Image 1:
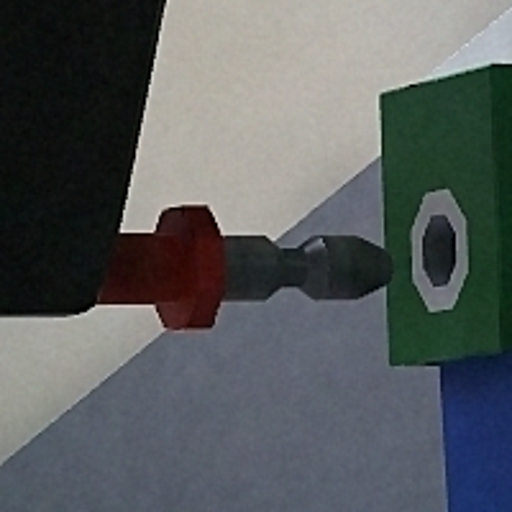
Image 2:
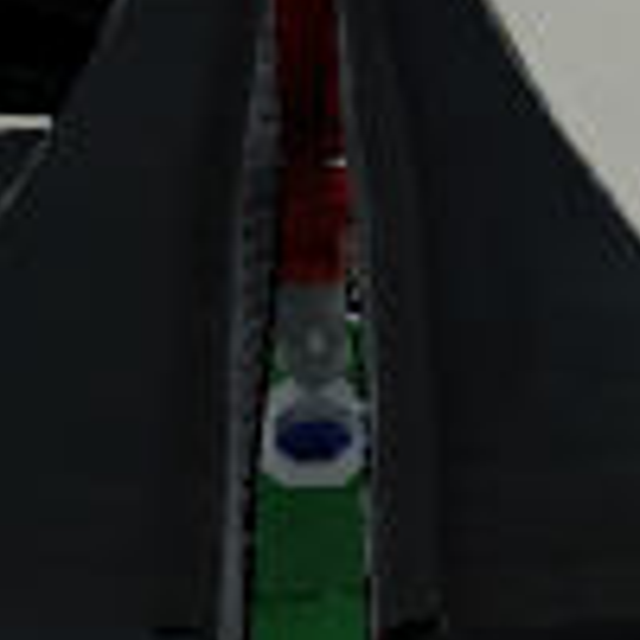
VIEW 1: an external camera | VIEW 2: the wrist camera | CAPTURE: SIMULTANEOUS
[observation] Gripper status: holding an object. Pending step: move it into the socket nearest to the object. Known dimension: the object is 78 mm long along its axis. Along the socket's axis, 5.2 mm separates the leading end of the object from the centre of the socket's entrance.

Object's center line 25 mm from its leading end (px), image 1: (135, 268)

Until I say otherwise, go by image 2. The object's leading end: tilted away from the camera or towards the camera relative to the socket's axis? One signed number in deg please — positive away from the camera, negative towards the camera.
0
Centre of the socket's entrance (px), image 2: (313, 431)
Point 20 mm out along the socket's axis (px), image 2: (304, 280)
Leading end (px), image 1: (388, 267)
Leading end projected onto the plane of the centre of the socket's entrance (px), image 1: (439, 267)
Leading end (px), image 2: (313, 378)
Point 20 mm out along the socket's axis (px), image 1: (242, 248)

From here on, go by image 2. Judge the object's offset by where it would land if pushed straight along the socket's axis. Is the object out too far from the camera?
Yes

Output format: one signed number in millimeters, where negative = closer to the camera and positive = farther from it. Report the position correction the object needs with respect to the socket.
-1.6
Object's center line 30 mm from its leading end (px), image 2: (305, 123)
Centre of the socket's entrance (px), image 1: (440, 250)
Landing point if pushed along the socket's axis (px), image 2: (315, 415)
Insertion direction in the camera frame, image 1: [0.91, 0.03, 0.42]
